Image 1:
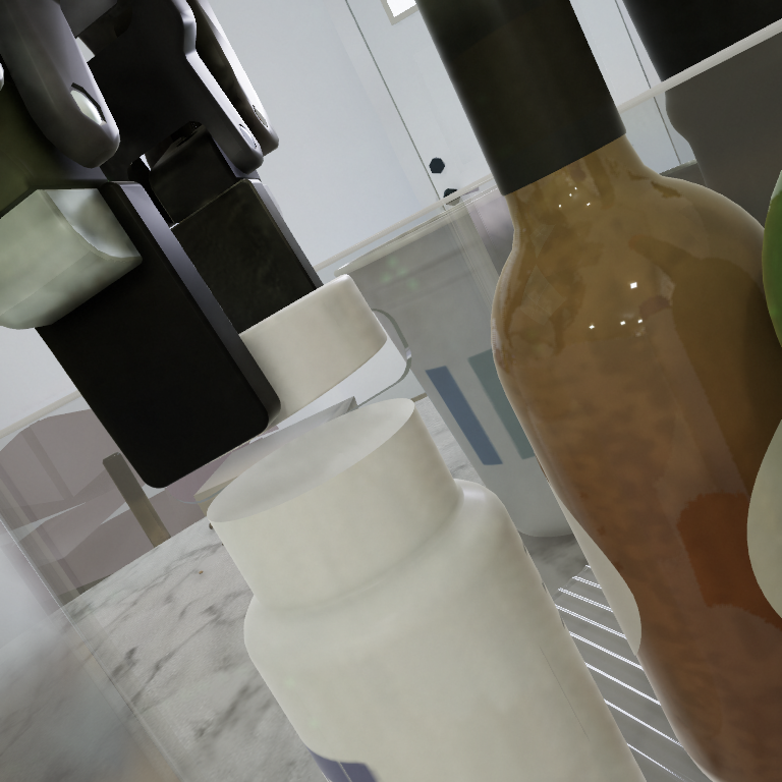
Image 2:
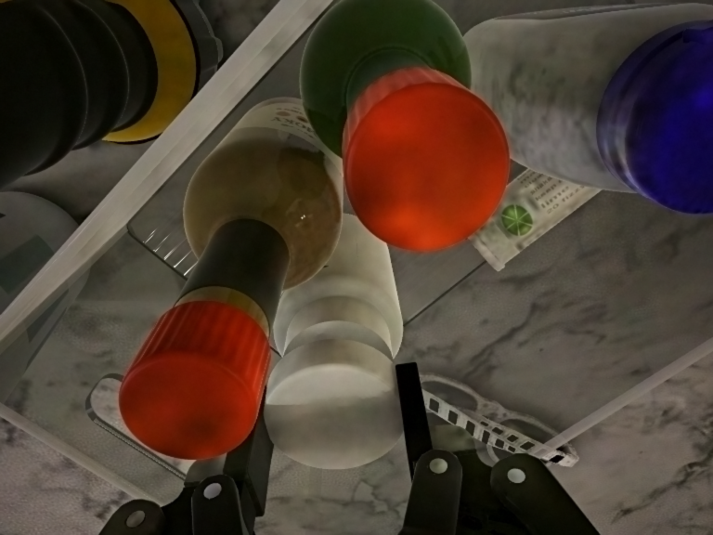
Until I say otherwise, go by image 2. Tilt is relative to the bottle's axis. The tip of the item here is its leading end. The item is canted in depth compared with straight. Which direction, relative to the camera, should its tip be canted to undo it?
Away from the camera
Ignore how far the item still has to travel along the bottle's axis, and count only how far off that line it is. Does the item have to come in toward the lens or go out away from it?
in
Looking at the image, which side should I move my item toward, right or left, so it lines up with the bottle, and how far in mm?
Right, 0.6 mm
